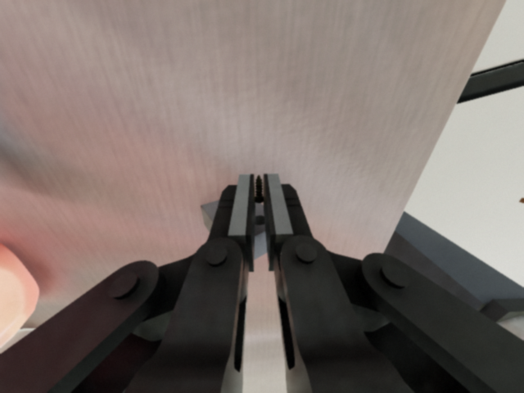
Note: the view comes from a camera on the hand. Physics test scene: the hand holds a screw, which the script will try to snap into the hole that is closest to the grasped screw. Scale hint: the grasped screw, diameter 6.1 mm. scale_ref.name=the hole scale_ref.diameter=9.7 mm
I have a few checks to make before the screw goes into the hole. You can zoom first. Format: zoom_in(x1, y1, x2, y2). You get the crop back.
zoom_in(210, 160, 310, 260)
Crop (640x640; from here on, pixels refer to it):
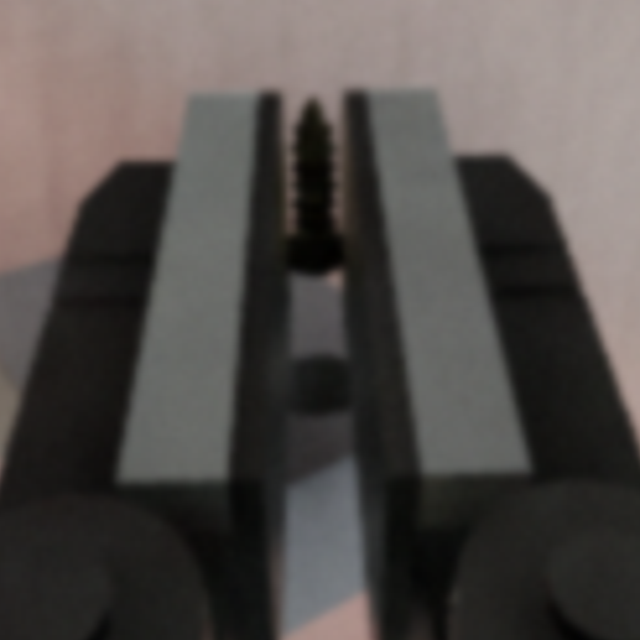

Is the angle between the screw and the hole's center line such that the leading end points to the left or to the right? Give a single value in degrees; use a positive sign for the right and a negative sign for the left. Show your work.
Leading end at [315, 262]
10 mm back along its center line: [313, 153]
If it were straight, that would be at [314, 149]
The difference has a component of 1.3 px to the left
At about 12.88 px/mm, that's 1.3 / 12.88 = 0.1 mm
Its back end leans asin(0.1 / 10) = 1° that way, so its leading end points to the right
So: 1

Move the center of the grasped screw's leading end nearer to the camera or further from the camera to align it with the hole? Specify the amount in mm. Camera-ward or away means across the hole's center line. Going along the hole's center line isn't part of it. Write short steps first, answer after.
Leading end at [315, 262], hole at [318, 383]
Gap along the axis ≈ 15.9 mm
Pushed straight in, it lands at [316, 419]
Its miss has a component of 35.2 px nearer to the camera
Scale that way ≈ 6.51 px/mm
Offset = 35.2 / 6.51 = 5.4 mm
So: further, 5.4 mm

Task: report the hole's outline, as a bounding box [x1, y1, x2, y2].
[266, 354, 371, 415]

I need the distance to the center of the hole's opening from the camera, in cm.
9.6 cm

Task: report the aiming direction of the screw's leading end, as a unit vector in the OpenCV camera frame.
[0.01, 0.86, 0.51]
